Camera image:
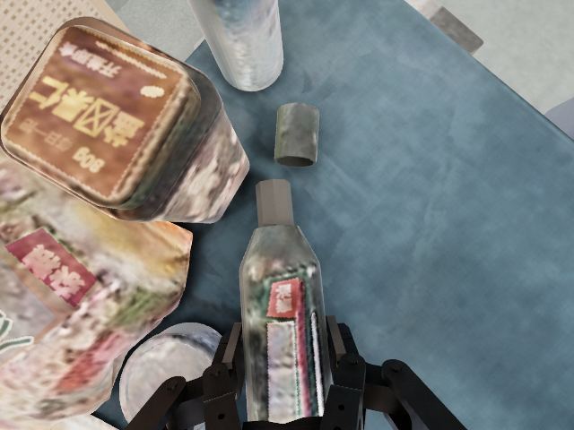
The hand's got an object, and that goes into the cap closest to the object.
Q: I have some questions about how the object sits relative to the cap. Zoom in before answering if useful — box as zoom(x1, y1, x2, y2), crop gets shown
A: zoom(200, 140, 390, 330)
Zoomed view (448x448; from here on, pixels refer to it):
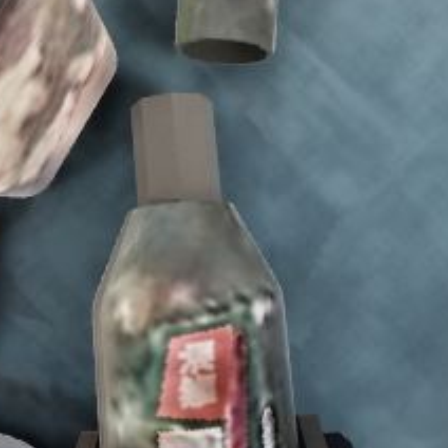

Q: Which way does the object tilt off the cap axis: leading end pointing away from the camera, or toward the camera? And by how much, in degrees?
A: away, 5°

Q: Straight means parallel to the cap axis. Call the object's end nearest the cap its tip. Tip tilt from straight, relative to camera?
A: 5° away from the camera.

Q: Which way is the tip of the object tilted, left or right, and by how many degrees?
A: Left, 9 degrees

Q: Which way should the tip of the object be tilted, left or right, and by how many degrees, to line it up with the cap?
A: Right, 9 degrees

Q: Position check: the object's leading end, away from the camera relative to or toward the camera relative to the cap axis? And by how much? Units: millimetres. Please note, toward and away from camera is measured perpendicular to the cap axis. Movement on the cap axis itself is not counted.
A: away, 3 mm

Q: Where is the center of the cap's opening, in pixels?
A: (224, 52)

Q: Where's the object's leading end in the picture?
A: (171, 104)

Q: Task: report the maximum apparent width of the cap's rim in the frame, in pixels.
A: 87 px

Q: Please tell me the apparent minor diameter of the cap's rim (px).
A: 23 px

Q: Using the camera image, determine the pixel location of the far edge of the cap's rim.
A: (222, 63)

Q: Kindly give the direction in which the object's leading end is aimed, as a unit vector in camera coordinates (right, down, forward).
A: [-0.09, -0.98, 0.16]

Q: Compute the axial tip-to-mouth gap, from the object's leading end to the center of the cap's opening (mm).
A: 15 mm

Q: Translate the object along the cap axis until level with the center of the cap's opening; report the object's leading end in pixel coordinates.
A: (175, 51)

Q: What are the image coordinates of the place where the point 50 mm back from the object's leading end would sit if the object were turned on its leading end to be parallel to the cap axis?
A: (158, 287)
